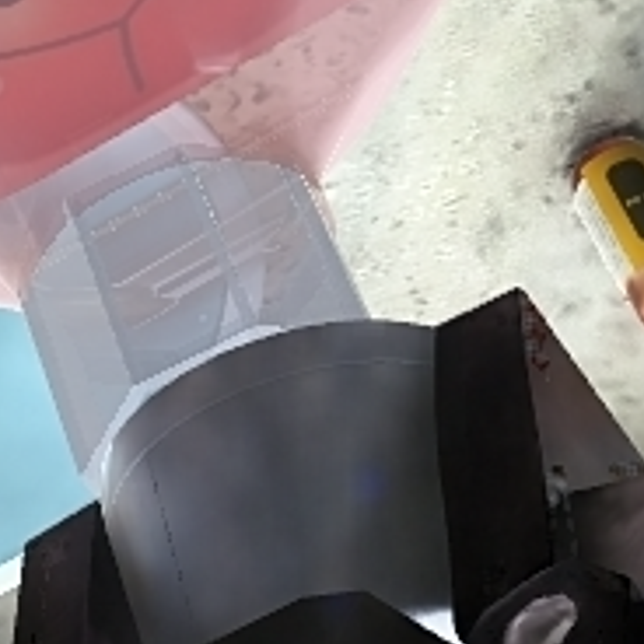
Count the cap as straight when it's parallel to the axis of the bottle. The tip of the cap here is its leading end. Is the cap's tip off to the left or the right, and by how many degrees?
The right, 6°
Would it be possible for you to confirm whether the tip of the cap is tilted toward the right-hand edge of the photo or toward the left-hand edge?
It is tilted toward the right-hand edge.
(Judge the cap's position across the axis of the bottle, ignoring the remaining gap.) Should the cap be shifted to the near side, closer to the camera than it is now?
No
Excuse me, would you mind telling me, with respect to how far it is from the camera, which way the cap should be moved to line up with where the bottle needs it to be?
Farther from the camera
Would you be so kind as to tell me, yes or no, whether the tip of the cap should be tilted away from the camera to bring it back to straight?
Yes
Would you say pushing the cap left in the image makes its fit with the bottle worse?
No
